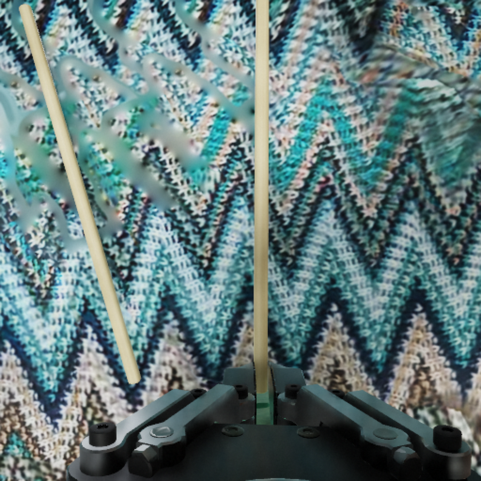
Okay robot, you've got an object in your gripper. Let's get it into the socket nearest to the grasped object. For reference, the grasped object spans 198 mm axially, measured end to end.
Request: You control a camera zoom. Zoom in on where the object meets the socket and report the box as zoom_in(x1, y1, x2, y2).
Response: zoom_in(200, 310, 300, 410)
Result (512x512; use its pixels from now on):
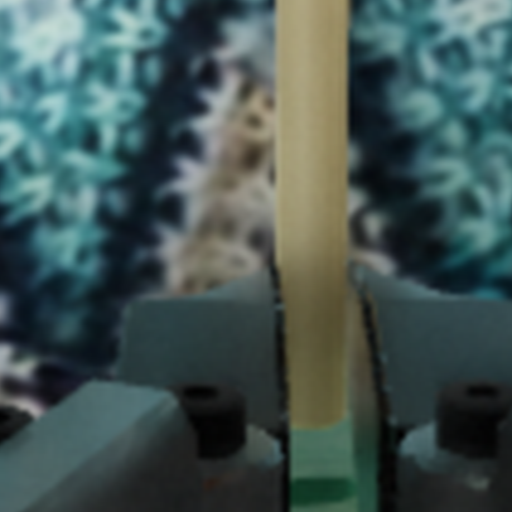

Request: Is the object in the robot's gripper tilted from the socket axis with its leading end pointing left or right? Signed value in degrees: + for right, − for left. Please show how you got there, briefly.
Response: Leading end at [310, 424]
30 mm back along its center line: [312, 74]
If it were straight, that would be at [283, 78]
The difference has a component of 28.7 px right
At about 11.52 px/mm, that's 28.7 / 11.52 = 2.5 mm
Its rear end leans asin(2.5 / 30) = 5° that way, so its leading end points left
=> -5

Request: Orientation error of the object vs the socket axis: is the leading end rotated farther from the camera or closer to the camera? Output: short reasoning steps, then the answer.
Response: If it were straight, the object would be seen about 73° from end-on
It's seen about 77° from end-on
Its rear end leans 77 - 73 = 4° farther from the camera, so its leading end points closer to the camera
=> Closer

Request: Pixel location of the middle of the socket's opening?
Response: [314, 490]

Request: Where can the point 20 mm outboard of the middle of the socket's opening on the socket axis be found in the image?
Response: [296, 256]

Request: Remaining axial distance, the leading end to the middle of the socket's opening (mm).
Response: 4.7 mm

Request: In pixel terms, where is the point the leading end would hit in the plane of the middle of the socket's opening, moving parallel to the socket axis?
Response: [314, 478]

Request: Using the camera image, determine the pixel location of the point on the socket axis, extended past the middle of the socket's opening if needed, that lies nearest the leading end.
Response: [310, 436]
